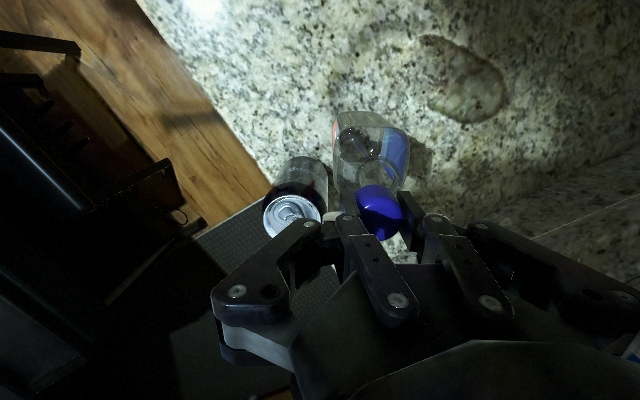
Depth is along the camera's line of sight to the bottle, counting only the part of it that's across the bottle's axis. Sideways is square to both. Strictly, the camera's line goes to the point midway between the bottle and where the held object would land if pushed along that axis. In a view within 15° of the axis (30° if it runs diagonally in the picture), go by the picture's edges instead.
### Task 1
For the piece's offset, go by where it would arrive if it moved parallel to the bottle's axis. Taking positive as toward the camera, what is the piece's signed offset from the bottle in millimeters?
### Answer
-6.1 mm
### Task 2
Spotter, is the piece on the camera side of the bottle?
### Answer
No
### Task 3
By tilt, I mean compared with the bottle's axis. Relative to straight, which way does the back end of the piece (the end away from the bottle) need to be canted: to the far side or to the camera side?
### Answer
Camera side
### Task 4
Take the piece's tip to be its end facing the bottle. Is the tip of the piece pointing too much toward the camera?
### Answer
Yes
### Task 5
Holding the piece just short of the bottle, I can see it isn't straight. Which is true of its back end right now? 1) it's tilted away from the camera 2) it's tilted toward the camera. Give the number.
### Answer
1
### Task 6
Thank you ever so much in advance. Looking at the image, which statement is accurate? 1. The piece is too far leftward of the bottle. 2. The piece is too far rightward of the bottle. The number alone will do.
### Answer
1
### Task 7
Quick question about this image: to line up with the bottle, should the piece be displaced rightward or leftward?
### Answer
It should be displaced rightward.
